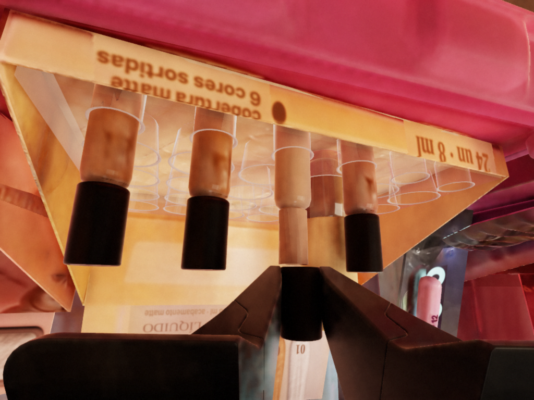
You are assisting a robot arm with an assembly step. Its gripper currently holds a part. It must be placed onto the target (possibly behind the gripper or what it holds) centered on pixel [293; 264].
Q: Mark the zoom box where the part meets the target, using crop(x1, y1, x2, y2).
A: crop(230, 240, 340, 350)
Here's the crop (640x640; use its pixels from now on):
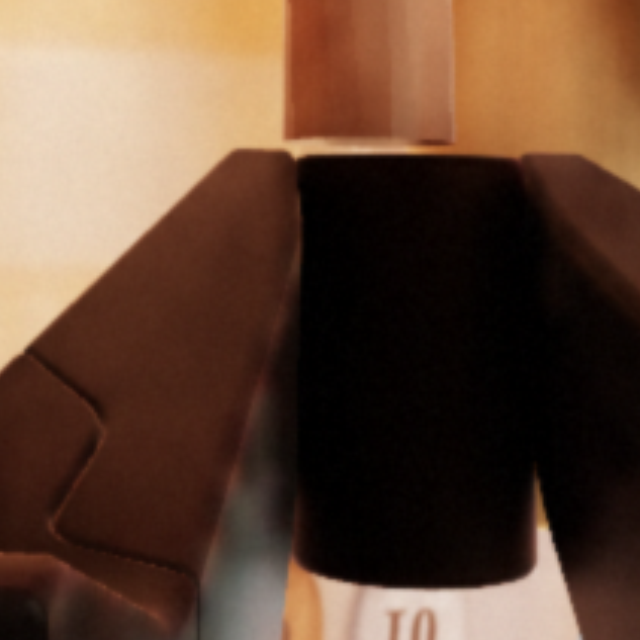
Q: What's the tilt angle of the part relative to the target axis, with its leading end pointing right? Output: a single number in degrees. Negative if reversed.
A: 0
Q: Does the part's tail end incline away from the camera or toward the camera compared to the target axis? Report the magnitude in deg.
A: Away, 1°
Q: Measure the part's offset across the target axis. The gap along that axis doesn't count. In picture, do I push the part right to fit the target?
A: No
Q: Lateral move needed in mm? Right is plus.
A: -2.5 mm
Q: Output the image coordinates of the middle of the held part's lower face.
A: [407, 157]
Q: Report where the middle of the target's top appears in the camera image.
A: [368, 142]
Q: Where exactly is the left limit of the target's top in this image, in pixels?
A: [281, 142]
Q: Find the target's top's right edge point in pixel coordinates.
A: [455, 143]
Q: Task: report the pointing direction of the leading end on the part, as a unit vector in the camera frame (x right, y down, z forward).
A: [0.01, -0.96, 0.27]
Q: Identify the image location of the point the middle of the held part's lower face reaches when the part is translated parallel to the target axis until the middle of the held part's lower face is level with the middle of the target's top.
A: [407, 143]
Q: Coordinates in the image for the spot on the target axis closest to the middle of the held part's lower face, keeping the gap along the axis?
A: [368, 156]
